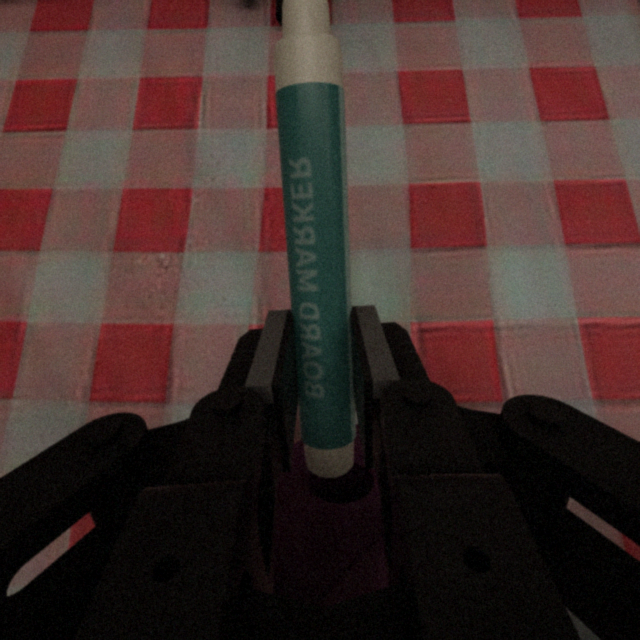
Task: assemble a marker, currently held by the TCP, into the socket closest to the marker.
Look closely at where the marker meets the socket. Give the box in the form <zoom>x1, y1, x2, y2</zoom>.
<zoom>150, 260, 460, 570</zoom>
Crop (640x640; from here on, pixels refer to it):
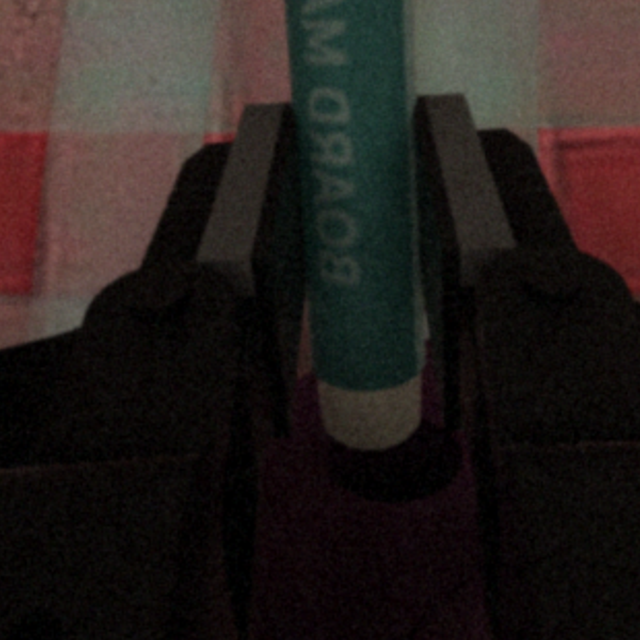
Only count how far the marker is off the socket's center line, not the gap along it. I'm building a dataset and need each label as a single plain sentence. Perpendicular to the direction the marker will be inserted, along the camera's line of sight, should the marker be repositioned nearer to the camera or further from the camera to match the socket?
It should be repositioned nearer to the camera.
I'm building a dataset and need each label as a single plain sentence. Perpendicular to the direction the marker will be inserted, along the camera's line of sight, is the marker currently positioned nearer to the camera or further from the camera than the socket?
It is positioned further from the camera.
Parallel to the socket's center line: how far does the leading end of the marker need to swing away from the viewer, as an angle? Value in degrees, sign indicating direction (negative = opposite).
-1
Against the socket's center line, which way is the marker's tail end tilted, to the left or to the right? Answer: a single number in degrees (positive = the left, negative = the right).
0
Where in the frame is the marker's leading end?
(371, 422)
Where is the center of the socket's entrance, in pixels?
(394, 455)
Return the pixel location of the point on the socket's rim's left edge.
(326, 458)
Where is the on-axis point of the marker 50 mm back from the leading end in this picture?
(352, 71)
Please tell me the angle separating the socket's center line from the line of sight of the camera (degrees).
55°
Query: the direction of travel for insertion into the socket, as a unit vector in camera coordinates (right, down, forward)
[0.05, 0.97, 0.23]
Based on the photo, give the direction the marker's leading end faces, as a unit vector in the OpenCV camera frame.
[0.05, 0.97, 0.25]
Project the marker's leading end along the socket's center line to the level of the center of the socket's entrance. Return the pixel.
(372, 435)
